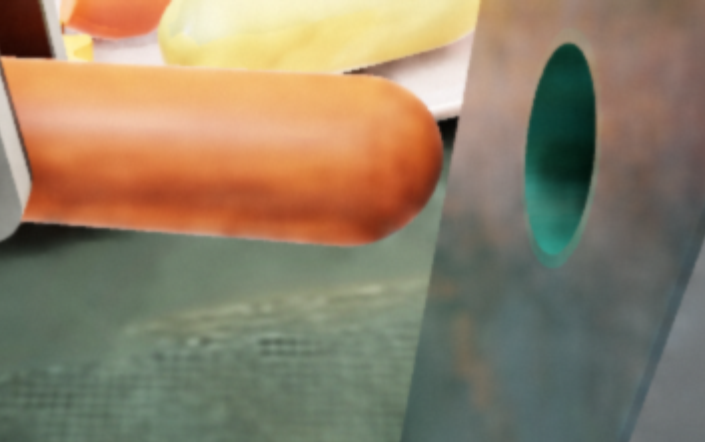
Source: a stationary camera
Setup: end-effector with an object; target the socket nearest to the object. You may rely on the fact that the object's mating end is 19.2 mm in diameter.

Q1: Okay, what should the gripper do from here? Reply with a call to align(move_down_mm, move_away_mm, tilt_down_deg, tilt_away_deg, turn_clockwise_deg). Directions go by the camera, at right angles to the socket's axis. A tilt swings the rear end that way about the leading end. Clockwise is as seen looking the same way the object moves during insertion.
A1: align(-1.1, -1.2, 7, -5, 0)
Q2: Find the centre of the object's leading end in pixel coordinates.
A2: (442, 168)
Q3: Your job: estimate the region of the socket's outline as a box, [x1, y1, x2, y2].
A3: [524, 43, 596, 253]
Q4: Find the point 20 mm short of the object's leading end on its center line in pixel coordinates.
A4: (263, 156)
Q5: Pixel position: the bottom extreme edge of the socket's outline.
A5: (550, 254)
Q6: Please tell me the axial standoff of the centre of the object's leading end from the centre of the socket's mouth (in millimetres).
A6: 11.9 mm
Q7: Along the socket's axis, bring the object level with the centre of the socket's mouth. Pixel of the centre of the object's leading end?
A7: (553, 161)
